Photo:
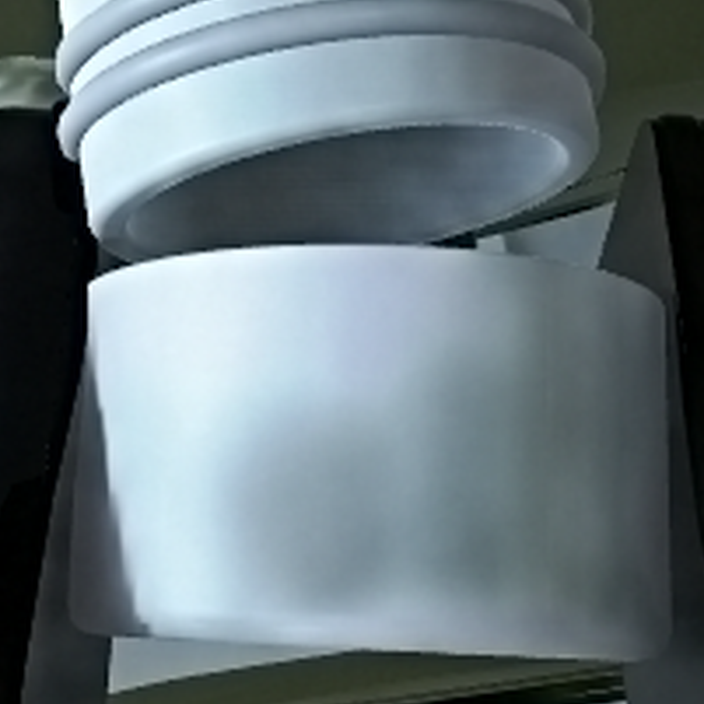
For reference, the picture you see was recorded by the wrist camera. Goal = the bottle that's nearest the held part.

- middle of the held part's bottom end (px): (362, 311)
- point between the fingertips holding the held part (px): (358, 215)
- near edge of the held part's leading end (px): (350, 242)
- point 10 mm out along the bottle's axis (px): (380, 400)
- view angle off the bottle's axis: 75 degrees
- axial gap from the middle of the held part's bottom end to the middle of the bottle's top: 5 mm
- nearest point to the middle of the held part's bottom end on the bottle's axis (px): (360, 294)
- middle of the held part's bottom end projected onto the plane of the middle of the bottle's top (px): (346, 227)
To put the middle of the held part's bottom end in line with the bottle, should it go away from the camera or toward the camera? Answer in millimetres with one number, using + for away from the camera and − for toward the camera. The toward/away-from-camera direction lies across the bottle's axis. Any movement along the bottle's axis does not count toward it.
-4
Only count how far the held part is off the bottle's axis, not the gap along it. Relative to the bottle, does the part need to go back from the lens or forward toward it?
Forward toward the lens, 4 mm.
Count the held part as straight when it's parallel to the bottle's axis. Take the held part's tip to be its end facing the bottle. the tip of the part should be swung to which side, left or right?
left
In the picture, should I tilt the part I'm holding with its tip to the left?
Yes
